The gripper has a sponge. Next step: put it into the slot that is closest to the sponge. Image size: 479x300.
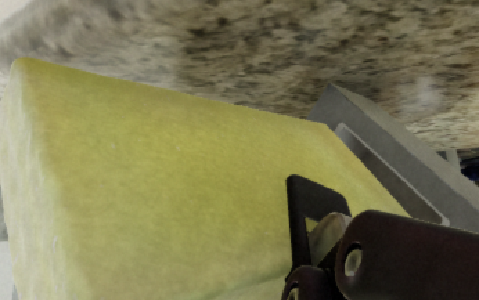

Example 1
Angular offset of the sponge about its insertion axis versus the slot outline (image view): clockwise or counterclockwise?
clockwise
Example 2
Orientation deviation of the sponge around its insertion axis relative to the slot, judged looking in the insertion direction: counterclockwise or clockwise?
clockwise
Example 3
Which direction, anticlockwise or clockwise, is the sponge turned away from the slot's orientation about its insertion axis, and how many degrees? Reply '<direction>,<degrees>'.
clockwise,4
